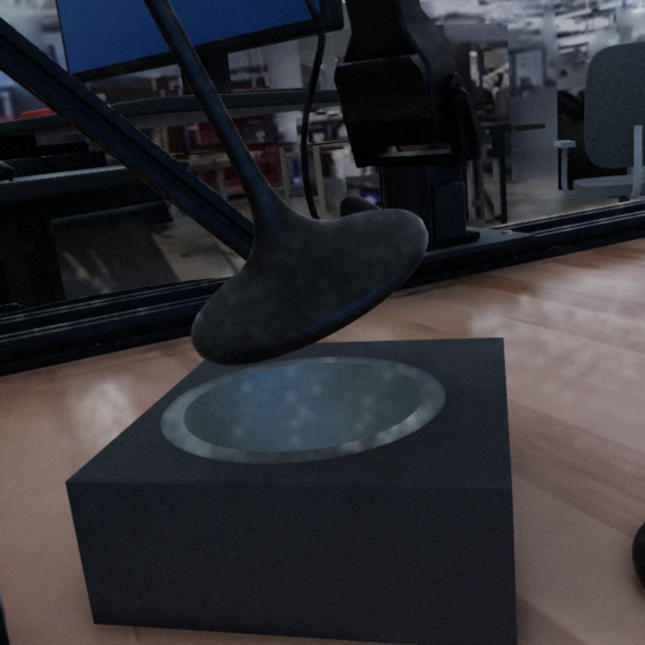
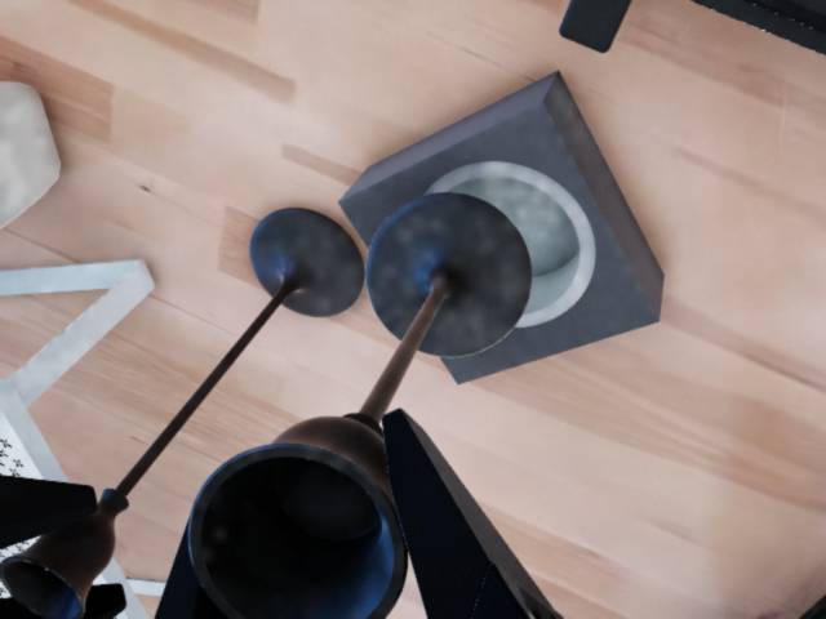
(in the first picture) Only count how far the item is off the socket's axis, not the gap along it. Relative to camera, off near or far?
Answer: Near
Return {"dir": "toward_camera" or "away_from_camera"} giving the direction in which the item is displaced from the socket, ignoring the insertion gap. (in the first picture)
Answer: {"dir": "toward_camera"}
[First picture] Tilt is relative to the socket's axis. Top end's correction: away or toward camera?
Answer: away
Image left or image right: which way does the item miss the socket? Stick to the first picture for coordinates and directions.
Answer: Image right
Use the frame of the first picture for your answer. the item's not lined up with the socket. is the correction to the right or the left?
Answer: to the left
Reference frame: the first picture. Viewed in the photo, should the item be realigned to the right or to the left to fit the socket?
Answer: Left
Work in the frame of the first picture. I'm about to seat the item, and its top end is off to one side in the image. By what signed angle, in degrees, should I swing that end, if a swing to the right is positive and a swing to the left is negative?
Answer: 21°
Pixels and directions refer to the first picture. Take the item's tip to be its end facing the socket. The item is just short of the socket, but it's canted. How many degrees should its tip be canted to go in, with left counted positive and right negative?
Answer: +21°
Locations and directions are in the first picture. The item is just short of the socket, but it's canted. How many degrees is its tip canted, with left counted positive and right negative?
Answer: -21°
